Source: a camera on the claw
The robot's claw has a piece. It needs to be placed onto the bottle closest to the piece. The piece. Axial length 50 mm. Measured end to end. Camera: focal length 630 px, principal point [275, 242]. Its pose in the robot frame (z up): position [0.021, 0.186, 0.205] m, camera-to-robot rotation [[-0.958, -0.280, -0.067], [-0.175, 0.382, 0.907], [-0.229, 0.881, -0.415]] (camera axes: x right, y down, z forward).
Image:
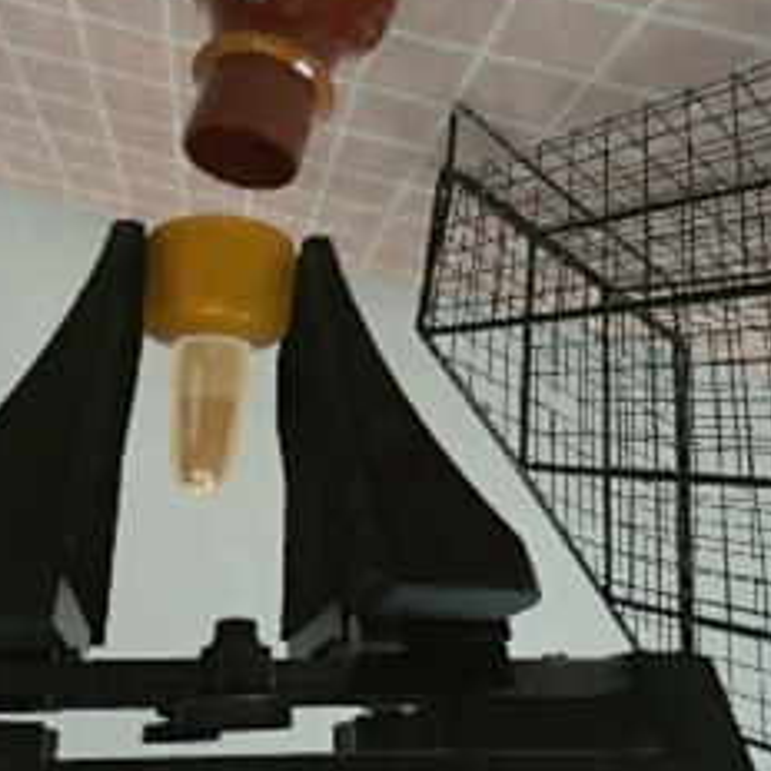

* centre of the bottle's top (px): [239, 159]
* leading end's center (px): [221, 246]
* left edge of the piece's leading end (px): [145, 239]
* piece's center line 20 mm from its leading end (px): [215, 337]
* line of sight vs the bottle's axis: 59°
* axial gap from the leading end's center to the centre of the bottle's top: 12.7 mm
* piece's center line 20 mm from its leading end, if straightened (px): [195, 334]
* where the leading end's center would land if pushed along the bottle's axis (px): [236, 196]
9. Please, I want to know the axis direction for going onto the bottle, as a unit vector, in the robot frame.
[0.00, 0.00, -1.00]
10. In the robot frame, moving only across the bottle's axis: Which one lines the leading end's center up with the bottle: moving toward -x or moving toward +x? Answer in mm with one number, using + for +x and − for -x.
+1.2
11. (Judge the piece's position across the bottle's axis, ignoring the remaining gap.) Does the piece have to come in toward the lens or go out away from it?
in
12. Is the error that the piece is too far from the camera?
Yes
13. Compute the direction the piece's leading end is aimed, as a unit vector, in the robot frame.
[0.21, 0.02, -0.98]
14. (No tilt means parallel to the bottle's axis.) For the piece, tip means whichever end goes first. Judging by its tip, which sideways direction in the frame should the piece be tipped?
Right
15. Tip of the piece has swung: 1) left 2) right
1
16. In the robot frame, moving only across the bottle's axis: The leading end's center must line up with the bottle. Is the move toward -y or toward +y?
-y
